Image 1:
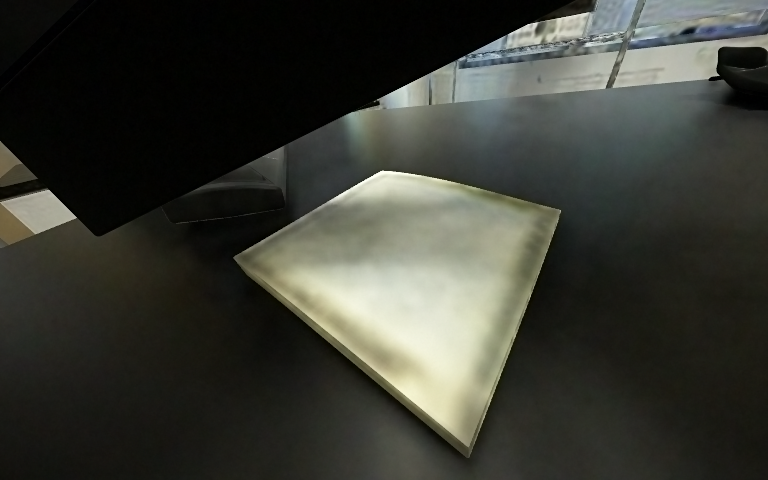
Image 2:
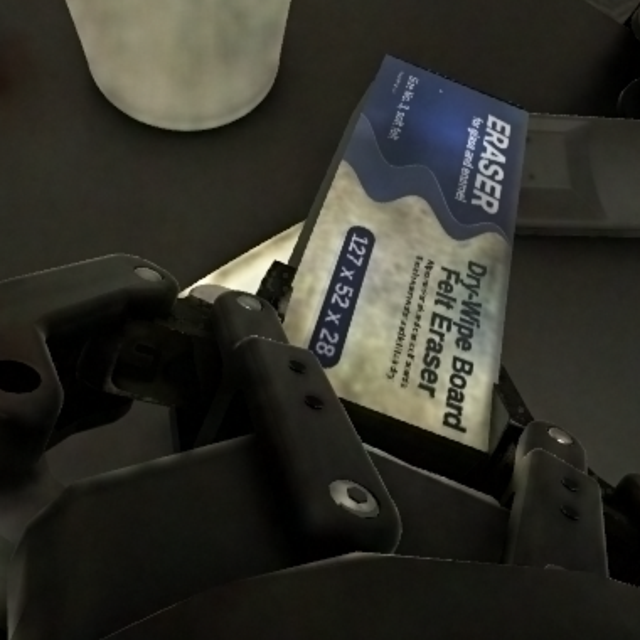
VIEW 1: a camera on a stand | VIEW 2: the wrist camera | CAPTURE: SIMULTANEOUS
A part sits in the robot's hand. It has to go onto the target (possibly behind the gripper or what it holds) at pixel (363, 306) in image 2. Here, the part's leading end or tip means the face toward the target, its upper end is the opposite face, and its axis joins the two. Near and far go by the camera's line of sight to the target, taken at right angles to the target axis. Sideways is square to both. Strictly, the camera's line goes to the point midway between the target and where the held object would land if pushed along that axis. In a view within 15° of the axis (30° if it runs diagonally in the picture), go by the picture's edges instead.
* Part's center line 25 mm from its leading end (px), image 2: [413, 215]

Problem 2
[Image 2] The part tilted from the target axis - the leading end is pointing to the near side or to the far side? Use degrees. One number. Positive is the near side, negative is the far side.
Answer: 16

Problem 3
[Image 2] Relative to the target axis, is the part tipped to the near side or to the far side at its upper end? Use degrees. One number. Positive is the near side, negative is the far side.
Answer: -16
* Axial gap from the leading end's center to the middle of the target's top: 33.1 mm
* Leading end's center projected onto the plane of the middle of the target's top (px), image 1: [370, 218]
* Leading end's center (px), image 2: [384, 268]
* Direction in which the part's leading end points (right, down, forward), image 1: [0.39, 0.77, 0.50]
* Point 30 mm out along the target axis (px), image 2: [381, 273]

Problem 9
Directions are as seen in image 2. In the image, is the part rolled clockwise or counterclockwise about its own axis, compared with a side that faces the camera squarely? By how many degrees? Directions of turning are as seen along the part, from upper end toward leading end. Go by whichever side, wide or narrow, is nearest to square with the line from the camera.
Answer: Counterclockwise, 9°
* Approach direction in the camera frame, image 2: [-0.17, 0.42, 0.89]
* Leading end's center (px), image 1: [349, 110]
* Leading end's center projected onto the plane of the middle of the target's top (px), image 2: [363, 304]
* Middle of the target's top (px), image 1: [371, 218]
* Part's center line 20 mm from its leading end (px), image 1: [307, 14]

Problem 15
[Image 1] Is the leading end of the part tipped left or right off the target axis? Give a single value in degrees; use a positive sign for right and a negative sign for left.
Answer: 15

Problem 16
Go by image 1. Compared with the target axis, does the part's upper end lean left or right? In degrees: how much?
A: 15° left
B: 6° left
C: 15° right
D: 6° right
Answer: A
